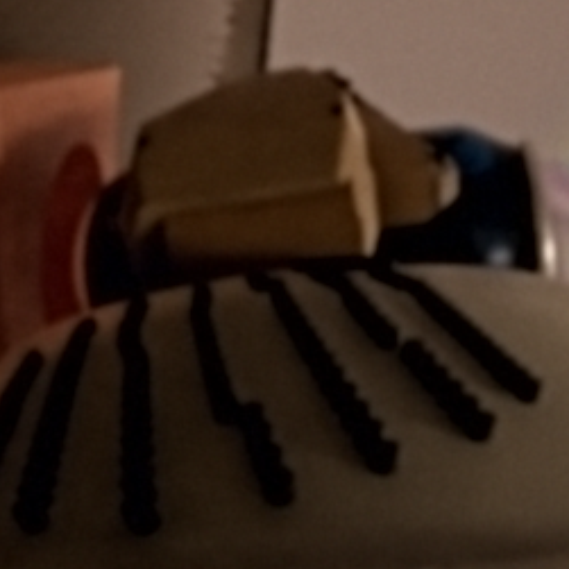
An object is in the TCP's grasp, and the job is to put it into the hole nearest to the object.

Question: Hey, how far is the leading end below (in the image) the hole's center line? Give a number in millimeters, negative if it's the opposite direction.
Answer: 3.5
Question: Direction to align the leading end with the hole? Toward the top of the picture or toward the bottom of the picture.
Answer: up
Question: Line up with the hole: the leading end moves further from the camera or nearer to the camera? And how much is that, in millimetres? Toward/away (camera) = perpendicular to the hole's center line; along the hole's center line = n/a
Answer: Hard to tell from this view: somewhere between 6.0 mm nearer and 5.0 mm further. I'd look again from closer, or from another side.
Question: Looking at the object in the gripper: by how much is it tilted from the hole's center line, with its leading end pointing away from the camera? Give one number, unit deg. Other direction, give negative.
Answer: 24
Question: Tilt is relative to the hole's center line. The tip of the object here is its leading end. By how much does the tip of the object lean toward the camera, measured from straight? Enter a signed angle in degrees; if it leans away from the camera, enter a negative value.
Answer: -24°
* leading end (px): [128, 267]
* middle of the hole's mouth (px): [78, 250]
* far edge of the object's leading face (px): [173, 268]
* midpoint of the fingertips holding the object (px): [311, 235]
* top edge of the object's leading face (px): [130, 182]
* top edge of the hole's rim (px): [90, 143]
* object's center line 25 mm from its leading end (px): [197, 266]
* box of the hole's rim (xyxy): [40, 141, 106, 360]
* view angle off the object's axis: 54°
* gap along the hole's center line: 15.8 mm
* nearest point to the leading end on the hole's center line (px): [127, 256]
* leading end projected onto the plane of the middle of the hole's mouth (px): [81, 262]
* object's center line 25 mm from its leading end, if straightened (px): [207, 274]
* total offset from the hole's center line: 5.1 mm
